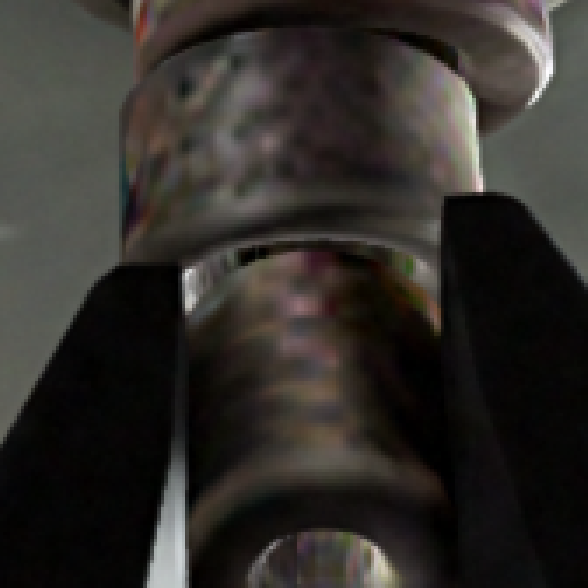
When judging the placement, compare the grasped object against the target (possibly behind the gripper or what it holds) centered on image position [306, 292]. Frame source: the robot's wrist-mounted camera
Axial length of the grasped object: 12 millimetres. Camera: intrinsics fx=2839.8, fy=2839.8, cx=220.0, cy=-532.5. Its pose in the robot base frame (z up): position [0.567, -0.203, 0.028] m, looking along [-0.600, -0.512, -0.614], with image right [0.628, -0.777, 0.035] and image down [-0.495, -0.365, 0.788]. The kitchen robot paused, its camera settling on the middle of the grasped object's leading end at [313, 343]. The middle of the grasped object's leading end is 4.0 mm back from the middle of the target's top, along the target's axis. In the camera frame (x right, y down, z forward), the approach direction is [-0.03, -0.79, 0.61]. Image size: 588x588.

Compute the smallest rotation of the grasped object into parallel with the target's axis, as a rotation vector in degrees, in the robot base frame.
[17, -19, 0]
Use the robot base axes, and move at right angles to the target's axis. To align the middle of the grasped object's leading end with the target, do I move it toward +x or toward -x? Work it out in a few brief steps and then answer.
Move to the right ≈ -0.2 mm, along [0.66, -0.75, 0.00]
Move away from the viewer ≈ 4.7 mm, along [-0.75, -0.66, 0.00]
x: -0.2 × 0.66 + 4.7 × -0.75 = -3.7 mm
So: -x
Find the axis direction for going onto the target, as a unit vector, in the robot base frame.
[0.00, 0.00, -1.00]
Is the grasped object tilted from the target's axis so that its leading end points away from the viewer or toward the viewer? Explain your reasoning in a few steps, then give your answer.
If it were straight, the grasped object would be seen about 69° from end-on
It's seen about 44° from end-on
Its tail end leans 69 - 44 = 25° toward the viewer, so its leading end points away from the viewer
So: away
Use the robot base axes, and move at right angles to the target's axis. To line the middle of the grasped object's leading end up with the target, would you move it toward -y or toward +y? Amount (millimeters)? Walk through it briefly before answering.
Move to the right ≈ -0.2 mm, along [0.66, -0.75, 0.00]
Move away from the viewer ≈ 4.7 mm, along [-0.75, -0.66, 0.00]
y: -0.2 × -0.75 + 4.7 × -0.66 = -3.0 mm
So: 3.0 mm -y
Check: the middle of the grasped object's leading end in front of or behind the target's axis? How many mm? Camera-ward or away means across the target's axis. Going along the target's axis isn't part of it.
4.7 mm in front
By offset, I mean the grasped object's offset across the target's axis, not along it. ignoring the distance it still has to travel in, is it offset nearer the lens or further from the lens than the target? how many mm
nearer the lens, 4.7 mm
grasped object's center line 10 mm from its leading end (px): [324, 536]
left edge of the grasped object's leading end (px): [174, 350]
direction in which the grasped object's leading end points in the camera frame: [-0.01, -0.45, 0.89]
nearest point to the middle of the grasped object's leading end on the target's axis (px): [311, 384]
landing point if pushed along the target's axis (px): [308, 248]
